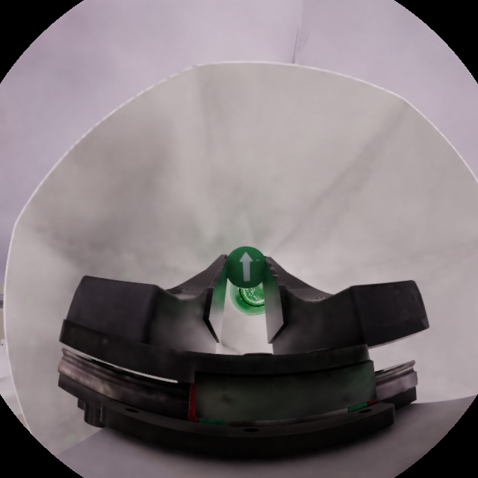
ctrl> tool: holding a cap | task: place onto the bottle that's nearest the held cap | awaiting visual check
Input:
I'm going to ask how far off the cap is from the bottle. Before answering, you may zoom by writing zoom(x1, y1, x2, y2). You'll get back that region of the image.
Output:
zoom(200, 220, 310, 330)
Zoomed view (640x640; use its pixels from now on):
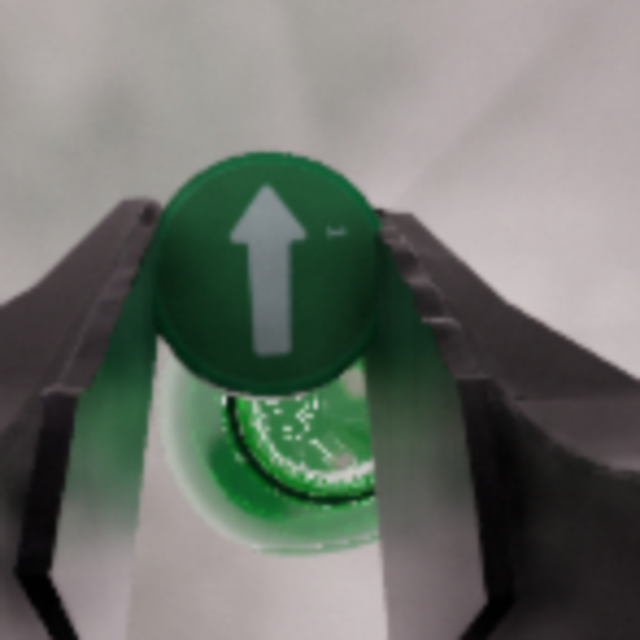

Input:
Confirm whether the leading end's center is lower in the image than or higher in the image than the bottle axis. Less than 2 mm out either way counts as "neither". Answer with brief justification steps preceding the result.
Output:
Leading end at (266, 283), bottle at (338, 398)
Gap along the axis ≈ 10.4 mm
Pushed straight on, it lands at (265, 292)
Its miss has a component of 106.2 px up in the image
Scale that way ≈ 7.35 px/mm
Offset = 106.2 / 7.35 = 14.4 mm
Final answer: Higher
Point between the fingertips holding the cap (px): (269, 192)
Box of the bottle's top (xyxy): [246, 307, 429, 489]
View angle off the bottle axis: 4°
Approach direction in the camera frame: [0.02, 0.27, 0.96]
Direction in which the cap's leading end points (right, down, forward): [0.01, 0.26, 0.97]
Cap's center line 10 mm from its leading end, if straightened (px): (267, 273)
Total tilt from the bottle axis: 1°
